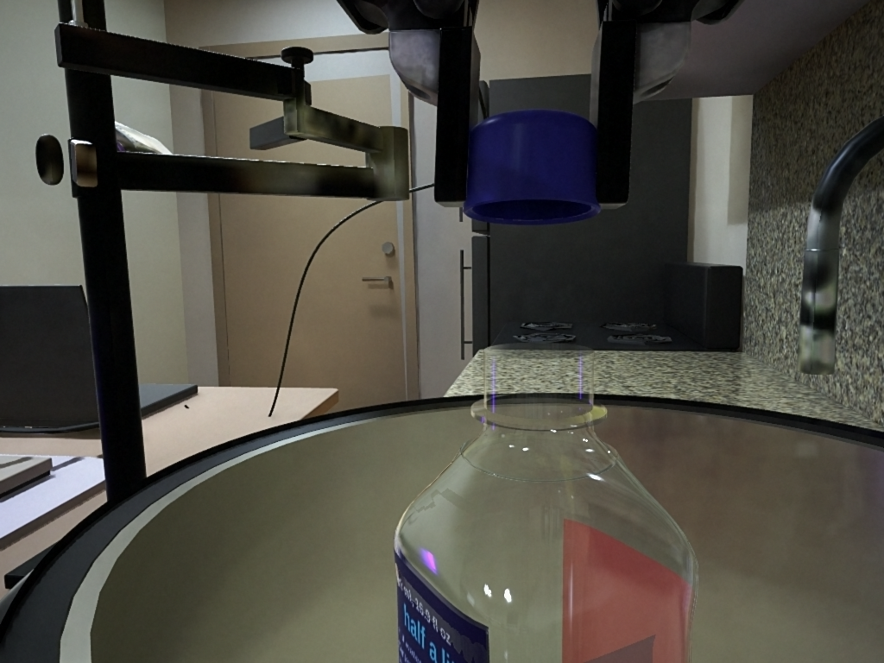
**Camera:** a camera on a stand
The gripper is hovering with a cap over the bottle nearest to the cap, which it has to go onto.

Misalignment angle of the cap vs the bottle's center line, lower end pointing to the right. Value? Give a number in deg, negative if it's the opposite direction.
-1
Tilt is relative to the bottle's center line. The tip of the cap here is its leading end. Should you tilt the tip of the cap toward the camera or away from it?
away
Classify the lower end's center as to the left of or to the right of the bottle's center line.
Left
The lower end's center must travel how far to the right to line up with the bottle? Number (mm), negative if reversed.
1.8
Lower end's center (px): (530, 213)
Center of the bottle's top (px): (538, 350)
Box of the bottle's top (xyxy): [483, 342, 594, 359]
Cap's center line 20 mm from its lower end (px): (532, 127)
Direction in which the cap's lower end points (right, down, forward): [-0.02, 1.00, -0.01]
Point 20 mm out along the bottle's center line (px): (538, 263)
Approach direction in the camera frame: [0.02, 0.99, 0.12]
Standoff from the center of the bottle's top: 31.5 mm
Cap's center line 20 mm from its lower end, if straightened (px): (531, 124)
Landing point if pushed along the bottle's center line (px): (530, 348)
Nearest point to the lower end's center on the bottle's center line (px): (538, 212)
